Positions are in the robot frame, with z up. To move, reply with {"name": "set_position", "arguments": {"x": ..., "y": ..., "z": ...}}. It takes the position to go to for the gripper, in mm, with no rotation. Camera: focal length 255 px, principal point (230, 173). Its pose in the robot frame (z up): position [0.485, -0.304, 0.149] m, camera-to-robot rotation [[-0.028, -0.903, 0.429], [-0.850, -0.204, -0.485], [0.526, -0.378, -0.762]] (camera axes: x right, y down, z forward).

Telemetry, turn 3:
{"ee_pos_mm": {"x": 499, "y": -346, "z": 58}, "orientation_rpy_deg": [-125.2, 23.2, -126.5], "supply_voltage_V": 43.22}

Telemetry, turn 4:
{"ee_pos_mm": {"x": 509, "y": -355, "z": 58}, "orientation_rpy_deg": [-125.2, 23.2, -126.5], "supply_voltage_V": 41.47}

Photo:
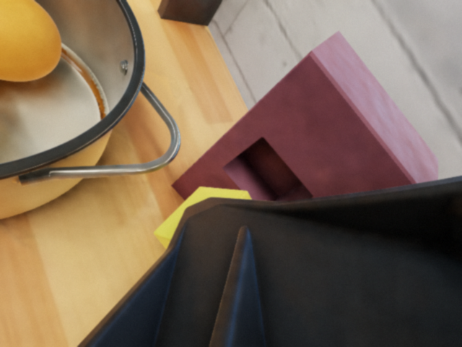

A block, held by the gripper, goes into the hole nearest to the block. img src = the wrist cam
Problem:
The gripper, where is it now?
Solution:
{"x": 509, "y": -355, "z": 58}
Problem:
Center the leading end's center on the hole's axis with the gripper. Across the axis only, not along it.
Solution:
{"name": "set_position", "arguments": {"x": 510, "y": -354, "z": 66}}
